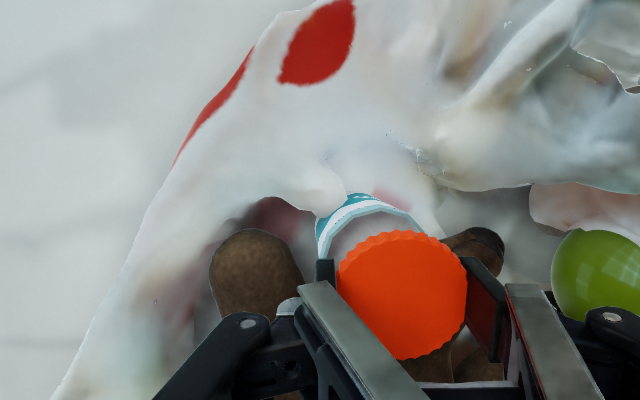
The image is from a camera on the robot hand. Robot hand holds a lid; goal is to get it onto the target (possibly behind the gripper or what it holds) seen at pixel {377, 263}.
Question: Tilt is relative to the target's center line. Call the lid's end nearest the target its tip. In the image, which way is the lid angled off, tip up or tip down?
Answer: Tip up

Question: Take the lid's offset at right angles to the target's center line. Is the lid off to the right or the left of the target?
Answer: It's off to the right.

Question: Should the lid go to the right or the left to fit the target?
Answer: It should go to the left.

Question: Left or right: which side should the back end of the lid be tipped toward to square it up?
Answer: Right

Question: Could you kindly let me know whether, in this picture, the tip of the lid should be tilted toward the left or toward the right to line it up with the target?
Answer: The tip should be tilted toward the left.

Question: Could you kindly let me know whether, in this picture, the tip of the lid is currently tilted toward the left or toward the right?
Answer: The tip is tilted toward the right.

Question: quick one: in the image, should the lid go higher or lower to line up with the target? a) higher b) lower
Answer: a
